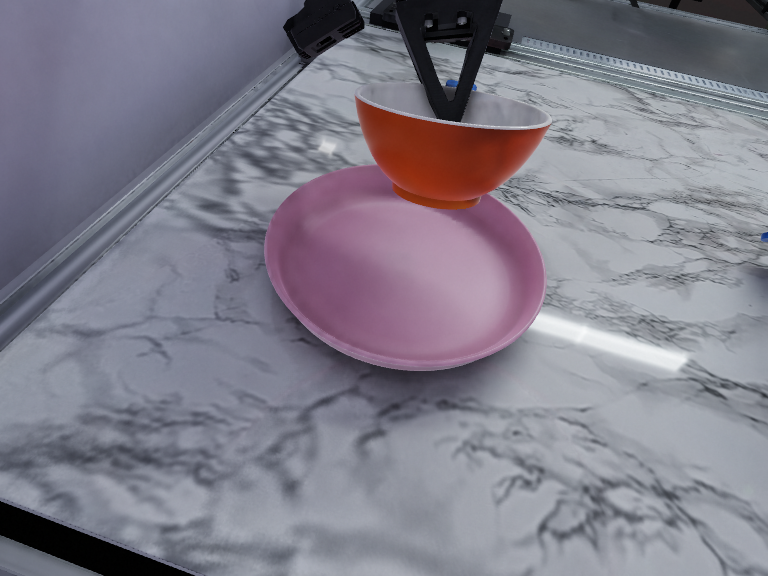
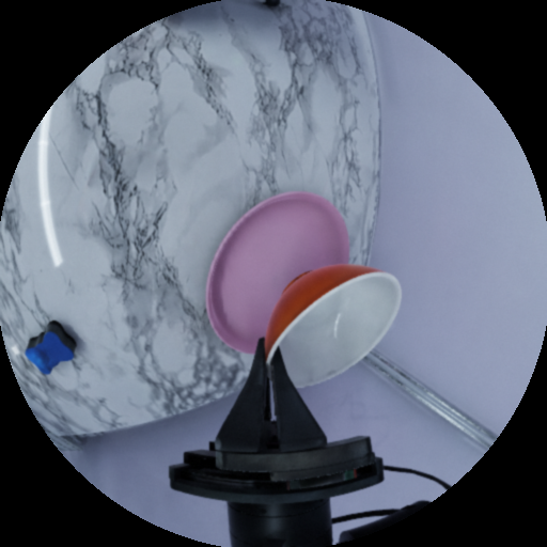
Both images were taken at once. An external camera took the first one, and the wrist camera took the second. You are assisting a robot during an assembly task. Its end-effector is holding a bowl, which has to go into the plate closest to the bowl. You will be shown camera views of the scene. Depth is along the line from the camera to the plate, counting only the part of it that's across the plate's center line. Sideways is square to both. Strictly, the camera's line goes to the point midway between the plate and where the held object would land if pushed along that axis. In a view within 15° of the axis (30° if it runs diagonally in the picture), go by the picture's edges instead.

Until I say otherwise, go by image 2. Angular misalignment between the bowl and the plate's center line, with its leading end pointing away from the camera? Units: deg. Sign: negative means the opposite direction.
8

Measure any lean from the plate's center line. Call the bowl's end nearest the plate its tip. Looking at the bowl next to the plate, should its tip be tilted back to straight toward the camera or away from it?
Its tip should be tilted back toward the camera.

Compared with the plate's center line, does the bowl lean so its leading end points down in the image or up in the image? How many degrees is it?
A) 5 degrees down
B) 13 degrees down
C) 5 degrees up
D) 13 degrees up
D

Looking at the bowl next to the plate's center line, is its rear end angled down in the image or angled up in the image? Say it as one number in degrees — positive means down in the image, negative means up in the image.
13

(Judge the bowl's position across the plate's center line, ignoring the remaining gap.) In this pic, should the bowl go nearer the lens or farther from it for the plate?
Farther

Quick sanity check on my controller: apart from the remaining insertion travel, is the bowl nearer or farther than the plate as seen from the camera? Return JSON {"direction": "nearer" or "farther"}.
{"direction": "nearer"}
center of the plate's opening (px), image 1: (408, 243)
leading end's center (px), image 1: (436, 191)
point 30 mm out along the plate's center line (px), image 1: (416, 210)
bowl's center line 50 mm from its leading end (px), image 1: (450, 113)
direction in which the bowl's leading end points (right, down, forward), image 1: [-0.11, 0.83, 0.54]
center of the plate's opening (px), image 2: (295, 284)
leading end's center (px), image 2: (309, 298)
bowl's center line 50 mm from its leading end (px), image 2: (339, 337)
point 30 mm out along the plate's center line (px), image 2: (314, 297)
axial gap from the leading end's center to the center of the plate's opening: 37.5 mm
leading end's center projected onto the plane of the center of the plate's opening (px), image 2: (284, 281)
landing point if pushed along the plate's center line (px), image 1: (425, 233)

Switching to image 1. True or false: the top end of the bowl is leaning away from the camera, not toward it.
True

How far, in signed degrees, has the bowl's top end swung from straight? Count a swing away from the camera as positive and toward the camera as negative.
+15°
